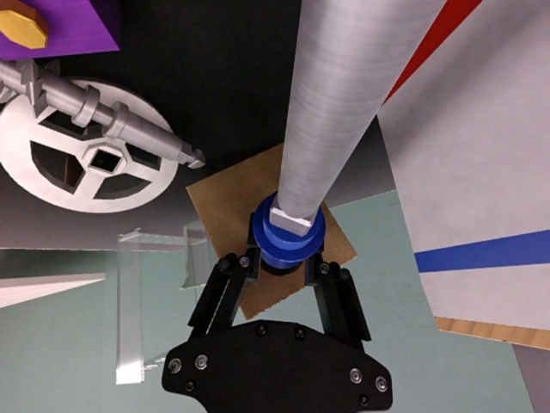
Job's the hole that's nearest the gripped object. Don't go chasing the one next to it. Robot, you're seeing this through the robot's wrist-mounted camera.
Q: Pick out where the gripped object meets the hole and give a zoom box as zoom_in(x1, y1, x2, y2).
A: zoom_in(230, 160, 390, 320)
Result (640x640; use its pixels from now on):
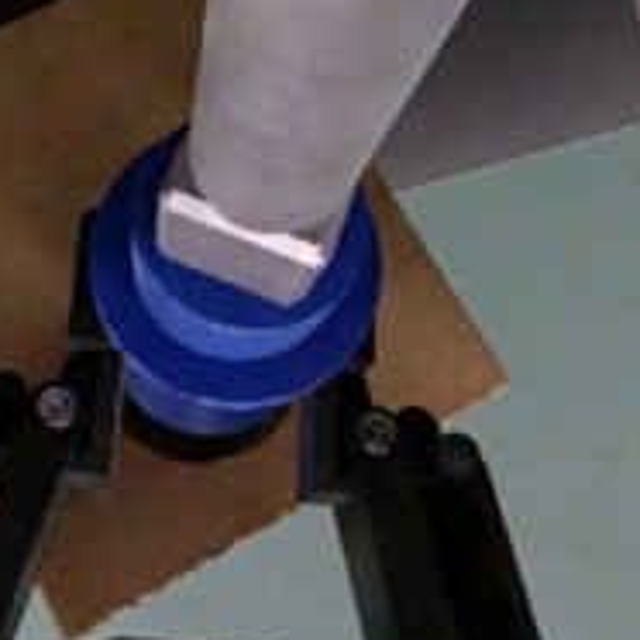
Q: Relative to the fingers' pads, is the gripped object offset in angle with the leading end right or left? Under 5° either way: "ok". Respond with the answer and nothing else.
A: ok
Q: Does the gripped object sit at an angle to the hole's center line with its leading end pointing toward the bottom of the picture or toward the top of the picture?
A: down
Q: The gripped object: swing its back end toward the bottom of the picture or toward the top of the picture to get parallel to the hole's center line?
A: down
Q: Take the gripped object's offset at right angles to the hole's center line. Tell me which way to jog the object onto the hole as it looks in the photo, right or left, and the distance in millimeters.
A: Left, 1.1 millimeters
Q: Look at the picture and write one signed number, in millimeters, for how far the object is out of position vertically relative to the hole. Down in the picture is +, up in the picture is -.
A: -2.6 mm
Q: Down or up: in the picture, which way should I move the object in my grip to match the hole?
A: down
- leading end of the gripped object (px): (208, 333)
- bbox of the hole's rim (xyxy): [95, 253, 303, 463]
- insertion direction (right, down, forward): [-0.02, 0.30, 0.95]
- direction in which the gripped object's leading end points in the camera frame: [-0.04, 0.35, 0.93]
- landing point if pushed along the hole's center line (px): (206, 339)
